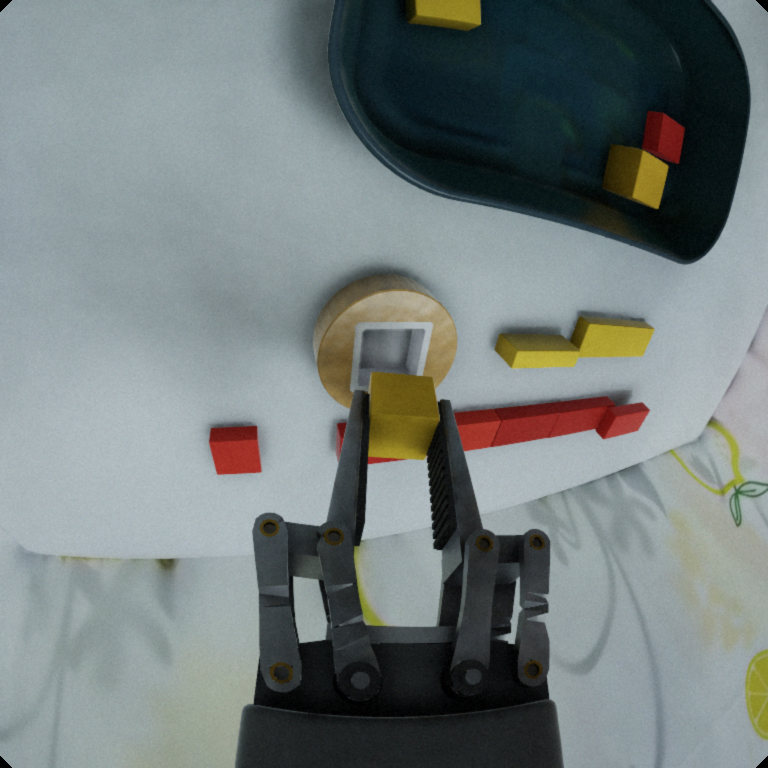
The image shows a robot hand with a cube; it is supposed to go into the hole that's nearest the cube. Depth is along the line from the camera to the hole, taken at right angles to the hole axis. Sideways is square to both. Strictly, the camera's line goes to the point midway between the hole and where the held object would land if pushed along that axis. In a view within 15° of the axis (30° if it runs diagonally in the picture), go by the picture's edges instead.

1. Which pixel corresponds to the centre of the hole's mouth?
(390, 358)

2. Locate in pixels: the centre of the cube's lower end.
(397, 395)

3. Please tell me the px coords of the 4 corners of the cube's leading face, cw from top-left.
(371, 369), (433, 375), (421, 418), (364, 414)

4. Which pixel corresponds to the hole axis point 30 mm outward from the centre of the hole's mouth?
(409, 394)

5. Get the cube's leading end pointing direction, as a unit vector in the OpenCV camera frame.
[-0.01, -0.68, 0.73]

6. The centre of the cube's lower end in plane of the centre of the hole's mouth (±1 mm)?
No

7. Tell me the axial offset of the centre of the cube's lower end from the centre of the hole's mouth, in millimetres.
17

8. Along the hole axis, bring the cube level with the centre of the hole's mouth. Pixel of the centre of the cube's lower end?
(388, 375)

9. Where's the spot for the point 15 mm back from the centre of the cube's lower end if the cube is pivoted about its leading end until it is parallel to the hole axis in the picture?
(407, 416)

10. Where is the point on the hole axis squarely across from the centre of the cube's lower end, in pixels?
(400, 377)

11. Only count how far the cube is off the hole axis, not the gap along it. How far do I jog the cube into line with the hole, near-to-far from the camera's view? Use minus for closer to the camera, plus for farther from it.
-10 mm

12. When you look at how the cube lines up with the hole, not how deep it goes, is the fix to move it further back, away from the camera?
No

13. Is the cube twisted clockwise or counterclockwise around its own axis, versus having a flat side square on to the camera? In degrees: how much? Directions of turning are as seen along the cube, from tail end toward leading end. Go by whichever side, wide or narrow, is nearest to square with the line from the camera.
11.0° clockwise

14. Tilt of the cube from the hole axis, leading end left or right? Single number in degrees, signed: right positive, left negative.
15.7

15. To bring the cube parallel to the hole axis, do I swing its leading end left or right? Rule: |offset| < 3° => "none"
Left

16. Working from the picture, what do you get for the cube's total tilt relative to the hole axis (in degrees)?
15.7
